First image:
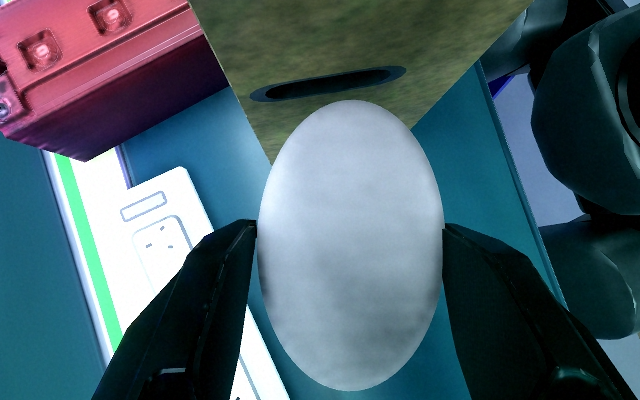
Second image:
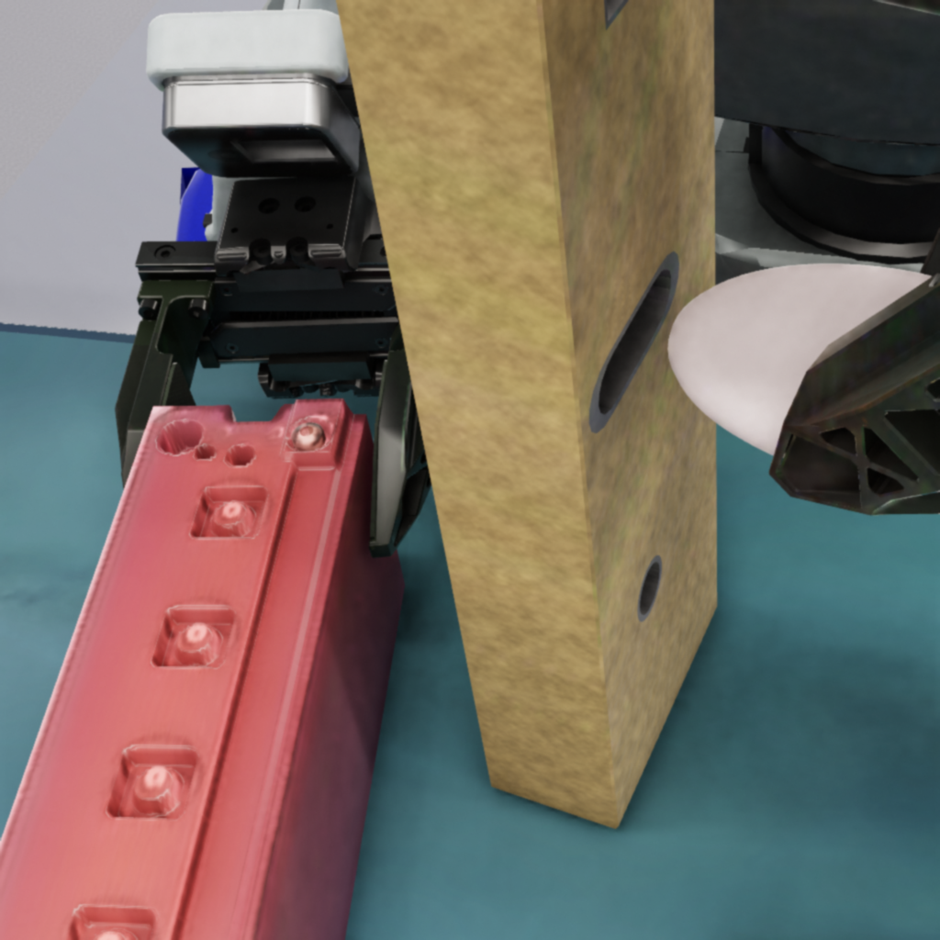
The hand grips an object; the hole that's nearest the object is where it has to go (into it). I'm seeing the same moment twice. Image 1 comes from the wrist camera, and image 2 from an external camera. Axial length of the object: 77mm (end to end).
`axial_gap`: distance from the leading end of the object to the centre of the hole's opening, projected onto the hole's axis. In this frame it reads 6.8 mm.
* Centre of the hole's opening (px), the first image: x=328, y=84
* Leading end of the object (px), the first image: x=353, y=100
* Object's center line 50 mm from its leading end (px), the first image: x=350, y=280
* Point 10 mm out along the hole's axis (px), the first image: x=334, y=117
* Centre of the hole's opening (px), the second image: x=636, y=339
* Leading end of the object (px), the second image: x=681, y=314
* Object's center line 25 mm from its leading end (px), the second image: x=803, y=349
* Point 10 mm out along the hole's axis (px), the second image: x=687, y=350
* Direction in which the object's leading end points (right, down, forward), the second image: [-0.78, -0.30, 0.55]
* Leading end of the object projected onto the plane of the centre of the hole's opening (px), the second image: x=647, y=307
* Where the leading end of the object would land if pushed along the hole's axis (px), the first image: x=349, y=77

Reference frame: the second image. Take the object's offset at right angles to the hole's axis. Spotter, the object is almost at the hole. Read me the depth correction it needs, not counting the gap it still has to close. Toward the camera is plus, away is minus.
+2 mm

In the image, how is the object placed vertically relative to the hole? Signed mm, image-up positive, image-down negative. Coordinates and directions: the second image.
+6 mm

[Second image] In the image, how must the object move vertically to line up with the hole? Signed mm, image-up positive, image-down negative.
-6 mm

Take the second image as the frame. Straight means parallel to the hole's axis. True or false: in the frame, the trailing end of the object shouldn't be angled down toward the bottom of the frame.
True

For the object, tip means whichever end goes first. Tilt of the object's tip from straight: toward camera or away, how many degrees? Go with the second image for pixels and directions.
Away, 12°

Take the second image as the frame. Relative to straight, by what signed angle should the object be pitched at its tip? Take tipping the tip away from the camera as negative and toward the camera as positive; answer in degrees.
+12°

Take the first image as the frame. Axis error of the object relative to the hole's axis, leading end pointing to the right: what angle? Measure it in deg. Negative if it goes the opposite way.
11
